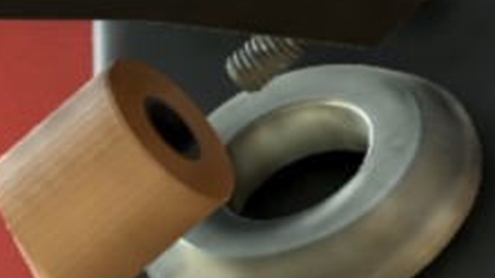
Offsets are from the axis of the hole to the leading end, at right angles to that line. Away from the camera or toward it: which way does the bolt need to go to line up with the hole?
toward

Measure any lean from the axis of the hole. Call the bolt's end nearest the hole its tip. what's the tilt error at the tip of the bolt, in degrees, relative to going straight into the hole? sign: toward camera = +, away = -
+5°

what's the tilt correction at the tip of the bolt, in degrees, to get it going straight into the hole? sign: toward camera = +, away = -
-5°
